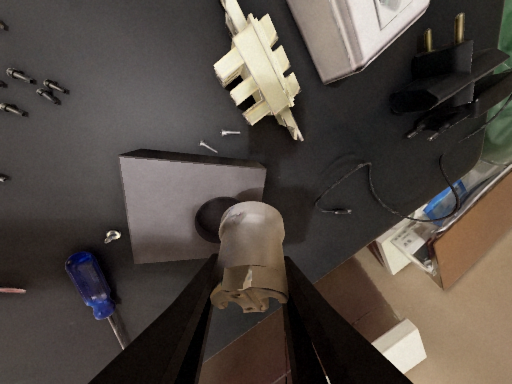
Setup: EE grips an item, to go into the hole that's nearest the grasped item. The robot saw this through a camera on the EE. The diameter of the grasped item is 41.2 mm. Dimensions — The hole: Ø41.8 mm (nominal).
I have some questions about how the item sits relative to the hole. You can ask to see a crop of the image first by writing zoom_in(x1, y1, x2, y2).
zoom_in(130, 130, 340, 340)
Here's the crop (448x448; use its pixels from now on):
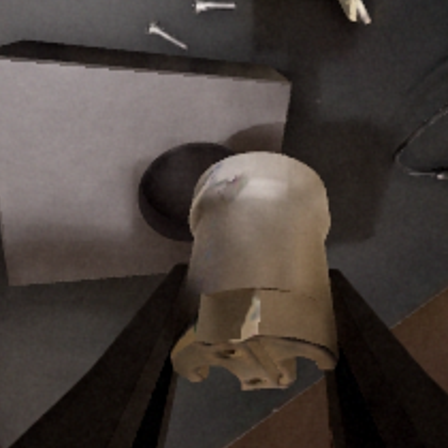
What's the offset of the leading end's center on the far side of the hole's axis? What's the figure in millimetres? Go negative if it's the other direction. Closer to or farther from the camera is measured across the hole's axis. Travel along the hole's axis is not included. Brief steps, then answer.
Leading end at (260, 199), hole at (198, 195)
Gap along the axis ≈ 20.4 mm
Pushed straight in, it lands at (247, 169)
Its miss has a component of 11.1 px toward the camera
Scale that way ≈ 2.36 px/mm
Offset = 11.1 / 2.36 = 4.7 mm
Answer: -4.7
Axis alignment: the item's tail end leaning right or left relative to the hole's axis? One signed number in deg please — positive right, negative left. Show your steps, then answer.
Leading end at (260, 199)
30 mm back along its center line: (258, 297)
If it were straight, that would be at (291, 270)
The difference has a component of 38.0 px left
At about 4.29 px/mm, that's 38.0 / 4.29 = 8.9 mm
Its tail end leans asin(8.9 / 30) = 17° that way, so its leading end points right
Answer: -17
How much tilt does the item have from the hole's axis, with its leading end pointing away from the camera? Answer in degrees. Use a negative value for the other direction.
-14
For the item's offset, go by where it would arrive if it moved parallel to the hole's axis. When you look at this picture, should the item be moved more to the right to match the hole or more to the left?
left
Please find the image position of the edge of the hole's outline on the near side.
(182, 144)
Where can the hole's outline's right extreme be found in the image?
(253, 178)
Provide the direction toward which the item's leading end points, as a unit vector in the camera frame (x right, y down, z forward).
[0.00, -0.62, 0.78]
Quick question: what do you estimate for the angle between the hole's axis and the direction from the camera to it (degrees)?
32 degrees
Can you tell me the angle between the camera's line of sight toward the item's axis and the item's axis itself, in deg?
50 degrees
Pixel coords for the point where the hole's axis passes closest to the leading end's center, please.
(203, 230)
